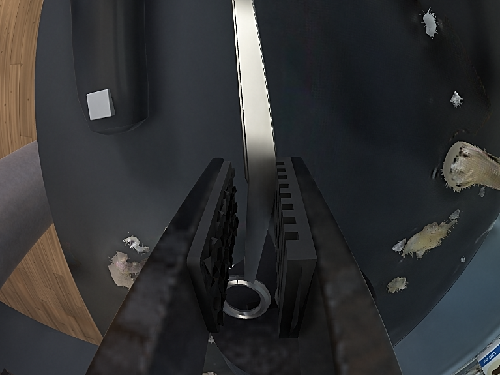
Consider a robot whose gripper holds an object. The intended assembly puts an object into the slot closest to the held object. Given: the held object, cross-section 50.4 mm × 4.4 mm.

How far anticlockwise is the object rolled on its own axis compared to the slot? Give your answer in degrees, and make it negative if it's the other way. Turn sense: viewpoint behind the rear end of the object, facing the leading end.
-6
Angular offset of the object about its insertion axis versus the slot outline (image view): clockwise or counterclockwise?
clockwise
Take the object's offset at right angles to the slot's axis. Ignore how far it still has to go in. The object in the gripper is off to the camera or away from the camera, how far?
To the camera, 17 mm.
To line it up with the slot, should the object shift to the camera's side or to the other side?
the other side
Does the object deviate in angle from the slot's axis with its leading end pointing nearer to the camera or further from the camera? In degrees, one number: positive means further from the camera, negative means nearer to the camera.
-1
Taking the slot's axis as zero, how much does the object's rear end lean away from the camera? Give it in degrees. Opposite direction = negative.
1
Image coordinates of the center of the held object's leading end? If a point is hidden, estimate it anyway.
[274, 316]
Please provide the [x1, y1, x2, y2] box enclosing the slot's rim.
[245, 287, 340, 312]
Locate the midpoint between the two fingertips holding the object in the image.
[257, 195]
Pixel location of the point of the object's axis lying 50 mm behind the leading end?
[267, 235]
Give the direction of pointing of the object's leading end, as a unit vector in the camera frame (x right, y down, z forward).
[0.12, 0.89, 0.45]
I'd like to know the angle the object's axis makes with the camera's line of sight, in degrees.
32°
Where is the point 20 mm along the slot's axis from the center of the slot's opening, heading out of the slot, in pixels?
[293, 277]
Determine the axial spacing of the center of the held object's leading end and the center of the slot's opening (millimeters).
12 mm
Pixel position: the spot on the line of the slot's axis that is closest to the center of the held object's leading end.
[293, 288]
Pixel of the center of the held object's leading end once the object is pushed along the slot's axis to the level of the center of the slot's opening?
[275, 327]
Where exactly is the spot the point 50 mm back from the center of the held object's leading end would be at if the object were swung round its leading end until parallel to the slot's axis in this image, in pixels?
[267, 236]
